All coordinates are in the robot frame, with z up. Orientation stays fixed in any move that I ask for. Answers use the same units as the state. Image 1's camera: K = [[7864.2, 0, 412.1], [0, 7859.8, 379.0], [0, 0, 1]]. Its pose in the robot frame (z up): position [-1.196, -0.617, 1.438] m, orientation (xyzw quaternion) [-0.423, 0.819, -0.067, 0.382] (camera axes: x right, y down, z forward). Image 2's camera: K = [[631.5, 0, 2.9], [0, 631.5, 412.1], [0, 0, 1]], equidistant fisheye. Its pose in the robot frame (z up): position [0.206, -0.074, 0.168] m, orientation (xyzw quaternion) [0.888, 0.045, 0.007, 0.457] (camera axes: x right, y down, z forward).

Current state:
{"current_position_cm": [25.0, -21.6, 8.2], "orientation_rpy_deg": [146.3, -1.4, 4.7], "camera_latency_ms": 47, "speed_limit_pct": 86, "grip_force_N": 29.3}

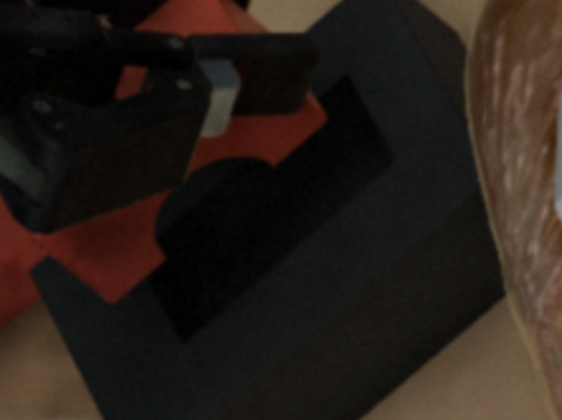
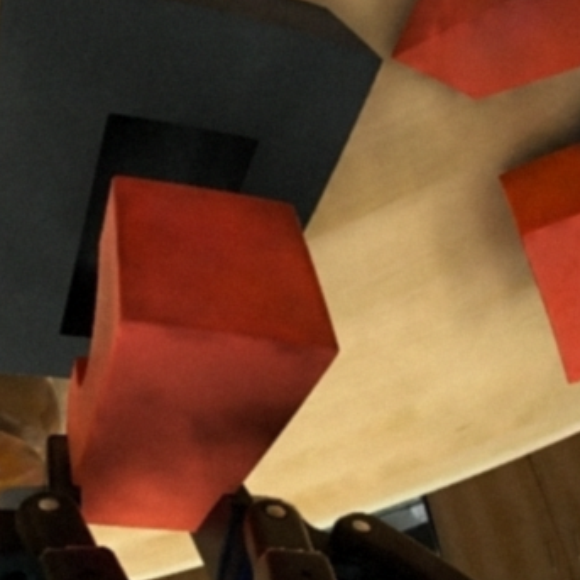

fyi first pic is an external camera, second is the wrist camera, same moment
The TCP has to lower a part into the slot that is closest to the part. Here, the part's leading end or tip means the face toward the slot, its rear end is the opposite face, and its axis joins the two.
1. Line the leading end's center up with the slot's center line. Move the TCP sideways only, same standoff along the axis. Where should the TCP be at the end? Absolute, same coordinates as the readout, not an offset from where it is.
[25.1, -21.9, 8.2]

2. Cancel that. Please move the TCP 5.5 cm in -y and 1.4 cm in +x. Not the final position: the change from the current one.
[1.4, -5.5, 0.0]
